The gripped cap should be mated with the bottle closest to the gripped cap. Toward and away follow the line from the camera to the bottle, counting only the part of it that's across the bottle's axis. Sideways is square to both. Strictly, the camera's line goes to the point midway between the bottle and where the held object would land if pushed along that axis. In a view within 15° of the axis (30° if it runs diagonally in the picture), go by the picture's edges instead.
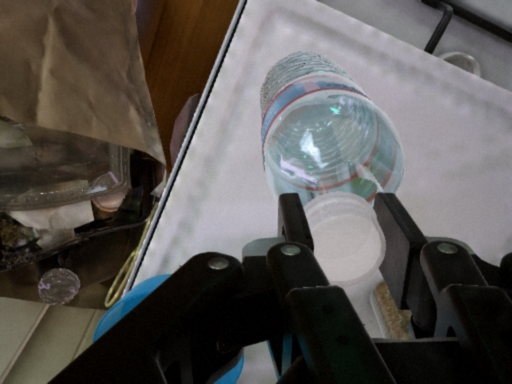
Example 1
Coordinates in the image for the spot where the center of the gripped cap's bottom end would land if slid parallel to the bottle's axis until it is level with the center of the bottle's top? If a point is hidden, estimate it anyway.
x=328, y=209
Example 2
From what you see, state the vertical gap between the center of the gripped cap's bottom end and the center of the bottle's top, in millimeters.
16.4 mm
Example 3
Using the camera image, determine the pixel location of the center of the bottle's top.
x=354, y=208
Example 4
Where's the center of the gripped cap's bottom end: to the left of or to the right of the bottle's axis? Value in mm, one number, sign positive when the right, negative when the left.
-8.7
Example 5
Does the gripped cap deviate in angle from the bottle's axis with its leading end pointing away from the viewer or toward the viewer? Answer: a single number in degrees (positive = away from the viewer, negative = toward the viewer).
-2
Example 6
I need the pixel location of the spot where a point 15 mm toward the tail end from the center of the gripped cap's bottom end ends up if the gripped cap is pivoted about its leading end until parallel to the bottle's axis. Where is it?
x=343, y=251
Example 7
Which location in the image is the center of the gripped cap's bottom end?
x=335, y=229
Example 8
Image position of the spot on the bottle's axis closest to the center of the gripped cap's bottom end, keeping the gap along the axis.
x=363, y=228
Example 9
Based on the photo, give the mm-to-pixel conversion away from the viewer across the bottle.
2.4
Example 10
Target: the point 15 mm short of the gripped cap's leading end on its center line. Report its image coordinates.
x=343, y=253
